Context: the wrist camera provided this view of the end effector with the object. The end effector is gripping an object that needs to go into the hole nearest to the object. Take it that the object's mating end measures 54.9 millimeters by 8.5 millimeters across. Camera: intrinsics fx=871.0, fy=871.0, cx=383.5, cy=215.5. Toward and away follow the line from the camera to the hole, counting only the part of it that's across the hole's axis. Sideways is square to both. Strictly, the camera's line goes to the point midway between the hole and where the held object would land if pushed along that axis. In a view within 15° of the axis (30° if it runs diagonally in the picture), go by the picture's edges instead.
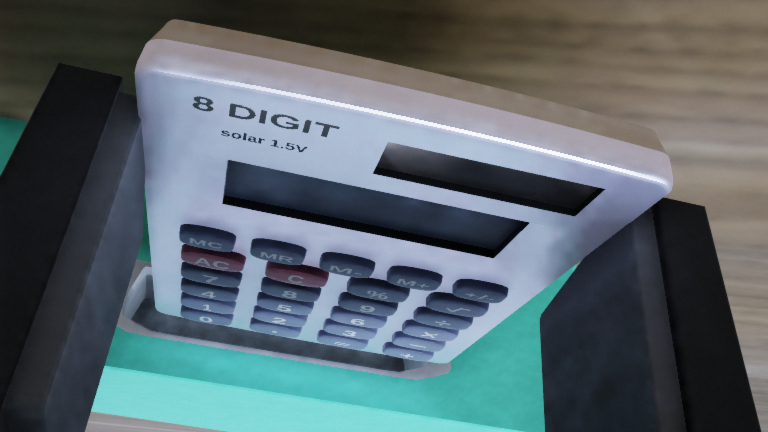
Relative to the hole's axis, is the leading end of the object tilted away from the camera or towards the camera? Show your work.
If it were straight, the object would be seen about 20° from end-on
It's seen about 17° from end-on
Its back end leans 20 - 17 = 3° towards the camera, so its leading end points away from the camera
Final answer: Away
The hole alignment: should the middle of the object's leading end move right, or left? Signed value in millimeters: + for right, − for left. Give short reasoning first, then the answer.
Leading end at [306, 325], hole at [282, 321]
Gap along the axis ≈ 4.4 mm
Pushed straight in, it lands at [302, 332]
Its miss has a component of 22.7 px right
Scale that way ≈ 5.22 px/mm
Offset = 22.7 / 5.22 = 4.3 mm
Final answer: -4.3
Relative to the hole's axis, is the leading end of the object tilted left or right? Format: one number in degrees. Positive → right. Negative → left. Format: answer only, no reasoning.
0
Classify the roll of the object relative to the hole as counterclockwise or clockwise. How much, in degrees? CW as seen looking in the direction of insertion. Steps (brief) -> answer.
Across its leading end, its midline runs from [167, 300] to [438, 349]
Matched to the hole, that would run from [167, 302] to [438, 347]
So it's rolled about 1° clockwise
Final answer: Clockwise, 1 deg
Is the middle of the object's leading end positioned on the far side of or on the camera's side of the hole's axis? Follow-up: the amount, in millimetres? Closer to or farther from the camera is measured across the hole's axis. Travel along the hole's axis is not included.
Camera's side, 0.2 mm
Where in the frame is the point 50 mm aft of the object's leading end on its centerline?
[355, 231]
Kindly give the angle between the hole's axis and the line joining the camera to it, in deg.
19 deg
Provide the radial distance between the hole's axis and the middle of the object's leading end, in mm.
4.4 mm
